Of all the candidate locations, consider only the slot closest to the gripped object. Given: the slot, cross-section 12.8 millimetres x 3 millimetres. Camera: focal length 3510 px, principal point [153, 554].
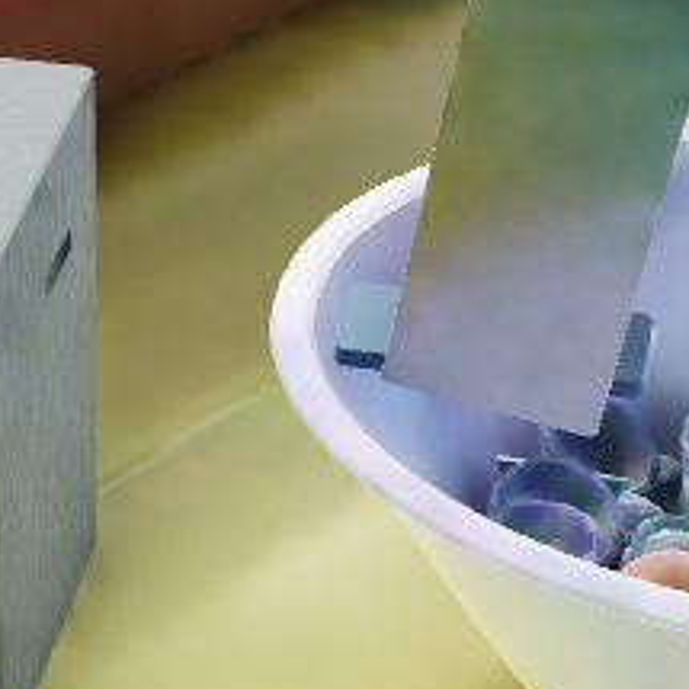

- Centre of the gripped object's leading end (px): [339, 321]
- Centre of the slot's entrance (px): [58, 264]
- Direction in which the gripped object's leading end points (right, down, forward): [-0.97, -0.12, 0.20]
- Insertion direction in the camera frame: [-0.98, -0.12, 0.17]
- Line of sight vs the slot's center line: 78.2°
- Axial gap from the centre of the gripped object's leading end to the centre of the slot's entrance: 0.032 m
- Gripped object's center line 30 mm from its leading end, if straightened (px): [611, 352]
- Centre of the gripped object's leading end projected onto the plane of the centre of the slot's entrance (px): [58, 289]
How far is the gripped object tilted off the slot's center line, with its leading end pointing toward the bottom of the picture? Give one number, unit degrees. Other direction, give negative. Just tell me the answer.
0.2
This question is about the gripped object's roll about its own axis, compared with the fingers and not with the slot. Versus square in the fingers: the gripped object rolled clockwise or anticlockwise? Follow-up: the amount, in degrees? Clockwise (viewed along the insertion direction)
Anticlockwise, 13.4°
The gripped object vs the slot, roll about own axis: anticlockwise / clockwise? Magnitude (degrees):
Anticlockwise, 10.8°
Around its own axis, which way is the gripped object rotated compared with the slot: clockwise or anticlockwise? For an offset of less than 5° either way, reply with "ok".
Anticlockwise
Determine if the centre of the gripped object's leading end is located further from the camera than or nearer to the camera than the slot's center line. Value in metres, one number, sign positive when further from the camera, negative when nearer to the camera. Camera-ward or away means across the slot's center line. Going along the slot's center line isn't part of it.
0.002
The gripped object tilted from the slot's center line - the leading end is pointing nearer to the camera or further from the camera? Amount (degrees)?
Further, 1.7°
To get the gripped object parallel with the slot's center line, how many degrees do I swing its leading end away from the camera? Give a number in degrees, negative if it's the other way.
-1.7
